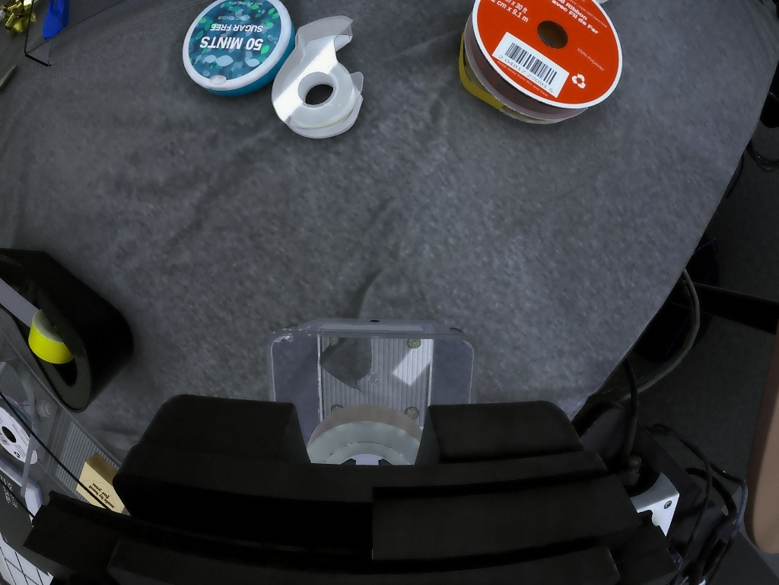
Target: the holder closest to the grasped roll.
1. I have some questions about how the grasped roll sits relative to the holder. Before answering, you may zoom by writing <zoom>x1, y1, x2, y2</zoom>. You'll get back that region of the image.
<zoom>180, 245, 520, 585</zoom>
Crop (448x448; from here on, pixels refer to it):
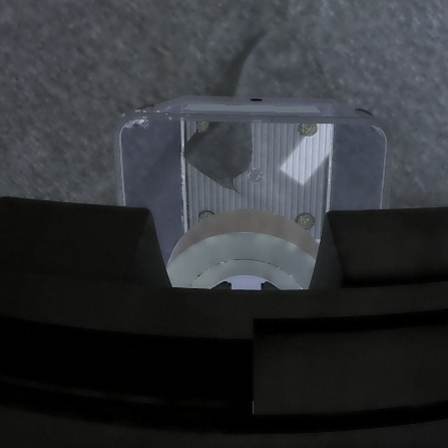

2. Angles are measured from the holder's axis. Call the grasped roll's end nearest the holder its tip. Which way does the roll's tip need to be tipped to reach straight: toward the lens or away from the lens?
Toward the lens, by 3°.

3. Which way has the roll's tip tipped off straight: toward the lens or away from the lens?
Away from the lens, by 3°.
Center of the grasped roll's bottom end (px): (248, 281)
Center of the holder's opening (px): (251, 245)
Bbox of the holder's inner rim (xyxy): [117, 118, 388, 341]
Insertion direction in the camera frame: [-0.01, -0.15, 0.99]
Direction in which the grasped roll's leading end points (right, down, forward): [-0.01, -0.10, 0.99]
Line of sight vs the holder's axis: 29°
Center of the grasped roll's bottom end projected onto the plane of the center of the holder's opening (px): (250, 246)
